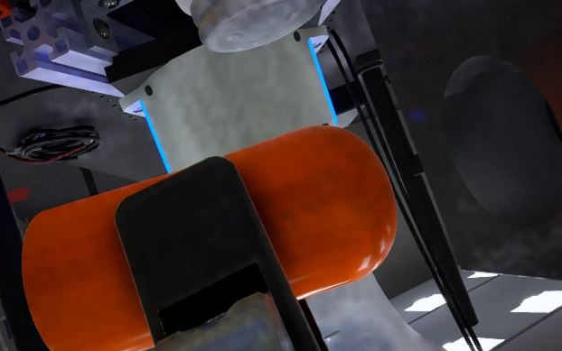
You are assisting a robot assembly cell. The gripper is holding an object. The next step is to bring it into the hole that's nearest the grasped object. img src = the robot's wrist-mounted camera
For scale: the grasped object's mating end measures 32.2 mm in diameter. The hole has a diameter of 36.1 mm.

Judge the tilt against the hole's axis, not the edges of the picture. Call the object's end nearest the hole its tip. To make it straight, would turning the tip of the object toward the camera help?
No

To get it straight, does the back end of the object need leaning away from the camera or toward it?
Toward the camera

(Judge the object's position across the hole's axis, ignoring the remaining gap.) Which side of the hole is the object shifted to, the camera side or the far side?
The far side, 3.0 mm.
